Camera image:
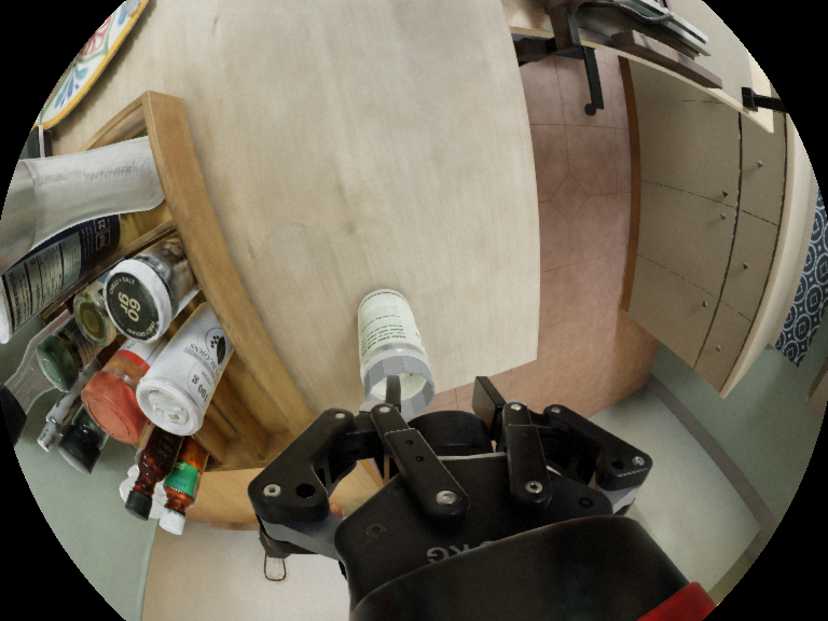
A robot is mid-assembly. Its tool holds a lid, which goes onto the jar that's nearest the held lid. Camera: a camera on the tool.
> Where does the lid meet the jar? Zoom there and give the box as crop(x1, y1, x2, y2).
crop(280, 310, 490, 520)
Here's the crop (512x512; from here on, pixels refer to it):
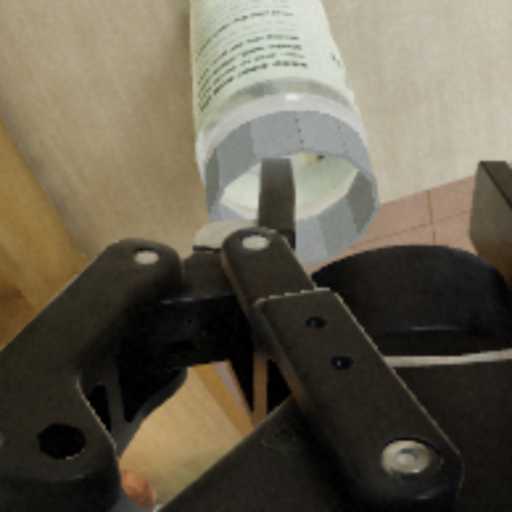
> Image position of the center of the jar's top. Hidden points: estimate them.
(296, 213)
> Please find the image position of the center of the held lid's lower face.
(395, 315)
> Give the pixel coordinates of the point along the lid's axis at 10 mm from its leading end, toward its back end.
(401, 354)
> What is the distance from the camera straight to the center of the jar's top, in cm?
17.8 cm
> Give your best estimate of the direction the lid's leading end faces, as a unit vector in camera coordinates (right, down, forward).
[-0.05, -0.51, 0.86]
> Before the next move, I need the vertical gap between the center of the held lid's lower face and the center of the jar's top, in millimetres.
36.4
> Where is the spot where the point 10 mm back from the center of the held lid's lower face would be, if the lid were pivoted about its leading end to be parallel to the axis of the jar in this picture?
(408, 352)
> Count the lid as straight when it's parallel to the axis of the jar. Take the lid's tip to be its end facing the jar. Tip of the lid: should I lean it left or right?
Left.
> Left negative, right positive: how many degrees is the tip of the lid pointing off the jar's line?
8°
